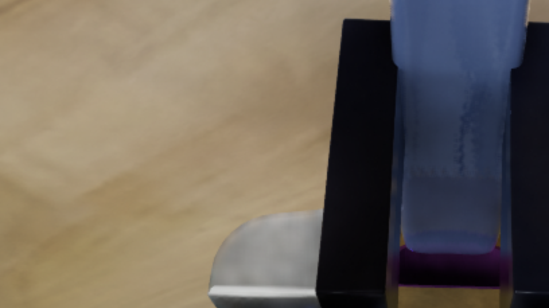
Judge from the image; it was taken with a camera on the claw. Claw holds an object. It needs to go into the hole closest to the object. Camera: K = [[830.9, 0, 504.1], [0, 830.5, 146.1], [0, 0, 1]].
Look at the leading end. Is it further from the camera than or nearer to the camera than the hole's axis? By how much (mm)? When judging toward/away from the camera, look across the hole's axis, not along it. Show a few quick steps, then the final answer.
Leading end at (450, 248), hole at (451, 262)
Gap along the axis ≈ 2.6 mm
Pushed straight in, it lands at (449, 256)
Its miss has a component of 6.5 px further from the camera
Scale that way ≈ 4.19 px/mm
Offset = 6.5 / 4.19 = 1.6 mm
So: further, 1.6 mm
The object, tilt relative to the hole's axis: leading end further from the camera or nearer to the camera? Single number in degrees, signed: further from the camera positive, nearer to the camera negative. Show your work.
If it were straight, the object would be seen about 34° from end-on
It's seen about 21° from end-on
Its tail end leans 34 - 21 = 13° nearer to the camera, so its leading end points further from the camera
So: 13
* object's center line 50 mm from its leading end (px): (454, 127)
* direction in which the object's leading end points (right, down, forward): [-0.07, 0.46, 0.88]
